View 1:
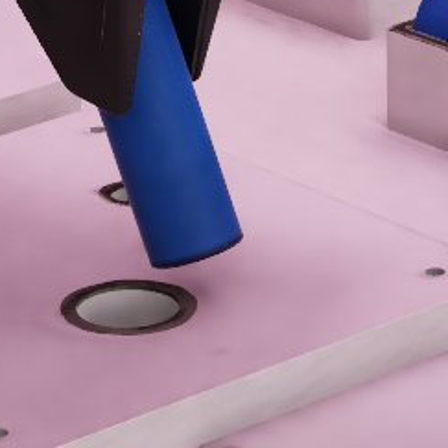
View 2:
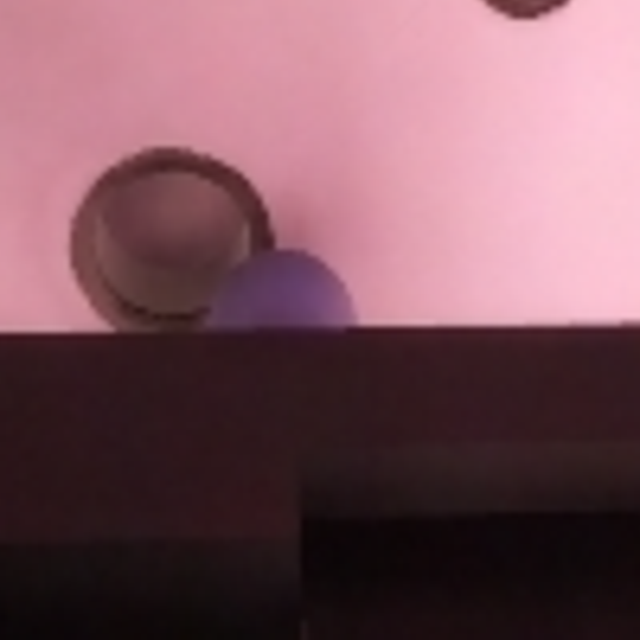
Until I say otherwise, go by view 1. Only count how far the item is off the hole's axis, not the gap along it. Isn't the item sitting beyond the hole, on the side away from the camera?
Yes
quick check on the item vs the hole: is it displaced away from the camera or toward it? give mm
away from the camera, 5.2 mm
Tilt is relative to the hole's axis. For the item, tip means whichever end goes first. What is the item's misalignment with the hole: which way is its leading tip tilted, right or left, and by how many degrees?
Right, 16 degrees
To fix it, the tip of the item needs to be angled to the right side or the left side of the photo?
It needs to be angled to the left side.
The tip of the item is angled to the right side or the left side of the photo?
It is angled to the right side.
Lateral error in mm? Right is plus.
11.8 mm
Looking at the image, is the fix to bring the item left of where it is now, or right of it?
The fix is to bring it left.
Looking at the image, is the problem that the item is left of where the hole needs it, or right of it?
It's right of it.
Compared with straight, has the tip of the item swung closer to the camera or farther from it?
closer
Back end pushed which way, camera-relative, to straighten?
Toward the camera.
